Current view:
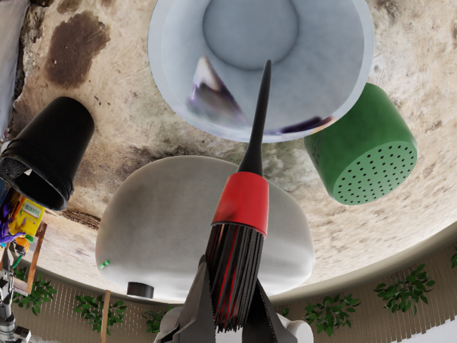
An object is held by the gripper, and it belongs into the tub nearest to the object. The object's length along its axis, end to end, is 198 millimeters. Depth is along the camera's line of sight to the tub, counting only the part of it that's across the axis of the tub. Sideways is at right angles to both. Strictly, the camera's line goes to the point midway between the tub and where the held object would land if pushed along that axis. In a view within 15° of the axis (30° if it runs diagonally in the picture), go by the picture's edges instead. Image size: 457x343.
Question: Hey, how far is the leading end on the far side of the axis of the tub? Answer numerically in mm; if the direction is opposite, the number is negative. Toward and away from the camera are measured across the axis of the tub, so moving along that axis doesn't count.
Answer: -1.1
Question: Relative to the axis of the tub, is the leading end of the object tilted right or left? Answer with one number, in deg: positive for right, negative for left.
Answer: 15
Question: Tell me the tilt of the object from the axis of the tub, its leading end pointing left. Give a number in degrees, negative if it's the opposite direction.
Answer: -15
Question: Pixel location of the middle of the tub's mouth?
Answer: (268, 57)
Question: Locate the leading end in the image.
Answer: (269, 60)
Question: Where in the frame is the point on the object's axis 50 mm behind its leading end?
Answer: (264, 89)
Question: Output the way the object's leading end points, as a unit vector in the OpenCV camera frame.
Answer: [0.21, -0.81, 0.54]
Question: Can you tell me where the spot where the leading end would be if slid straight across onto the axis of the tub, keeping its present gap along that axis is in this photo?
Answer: (270, 61)
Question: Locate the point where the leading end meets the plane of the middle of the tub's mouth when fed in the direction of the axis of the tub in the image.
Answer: (267, 57)
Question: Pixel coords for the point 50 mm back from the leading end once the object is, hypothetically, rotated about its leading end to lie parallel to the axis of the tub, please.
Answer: (281, 84)
